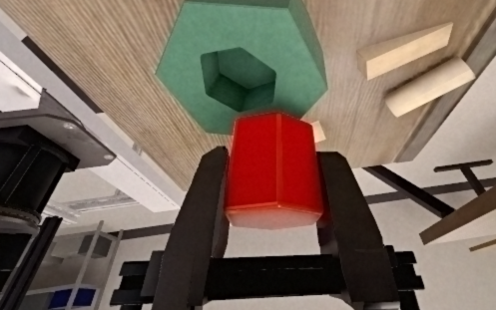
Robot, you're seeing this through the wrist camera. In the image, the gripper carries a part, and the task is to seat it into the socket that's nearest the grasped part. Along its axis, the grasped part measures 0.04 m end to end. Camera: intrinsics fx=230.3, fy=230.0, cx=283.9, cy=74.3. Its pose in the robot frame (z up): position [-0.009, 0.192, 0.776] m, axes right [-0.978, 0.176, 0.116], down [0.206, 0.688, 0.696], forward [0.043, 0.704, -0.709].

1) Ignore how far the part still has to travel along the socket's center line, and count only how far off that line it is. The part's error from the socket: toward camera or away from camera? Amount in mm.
Away from camera, 15.1 mm.
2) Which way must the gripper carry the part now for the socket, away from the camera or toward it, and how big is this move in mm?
Toward the camera, 15.1 mm.
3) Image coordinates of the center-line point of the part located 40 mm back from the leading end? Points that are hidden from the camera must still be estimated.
(274, 220)
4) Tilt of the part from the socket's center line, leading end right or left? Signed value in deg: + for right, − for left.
-11
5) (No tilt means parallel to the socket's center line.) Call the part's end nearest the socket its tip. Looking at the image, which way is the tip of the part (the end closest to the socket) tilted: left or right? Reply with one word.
left
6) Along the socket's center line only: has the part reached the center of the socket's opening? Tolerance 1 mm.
No
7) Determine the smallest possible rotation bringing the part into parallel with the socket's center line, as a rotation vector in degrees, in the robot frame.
[17, 4, -2]
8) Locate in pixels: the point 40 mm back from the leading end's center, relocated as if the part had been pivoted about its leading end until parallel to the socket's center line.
(261, 208)
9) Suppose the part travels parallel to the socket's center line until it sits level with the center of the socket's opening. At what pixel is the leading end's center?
(277, 115)
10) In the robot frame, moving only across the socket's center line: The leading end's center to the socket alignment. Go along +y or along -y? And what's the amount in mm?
-y, 23.6 mm
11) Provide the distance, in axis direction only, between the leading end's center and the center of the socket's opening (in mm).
12.8 mm
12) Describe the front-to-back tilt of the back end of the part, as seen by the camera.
Leaning away from the camera
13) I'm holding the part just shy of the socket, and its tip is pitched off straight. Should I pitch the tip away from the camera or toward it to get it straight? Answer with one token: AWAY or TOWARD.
AWAY
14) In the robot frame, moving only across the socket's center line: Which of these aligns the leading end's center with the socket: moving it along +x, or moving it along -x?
+x
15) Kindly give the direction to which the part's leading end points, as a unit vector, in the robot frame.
[-0.09, -0.02, -1.00]
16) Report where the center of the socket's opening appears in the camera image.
(239, 82)
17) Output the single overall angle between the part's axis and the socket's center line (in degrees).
17°
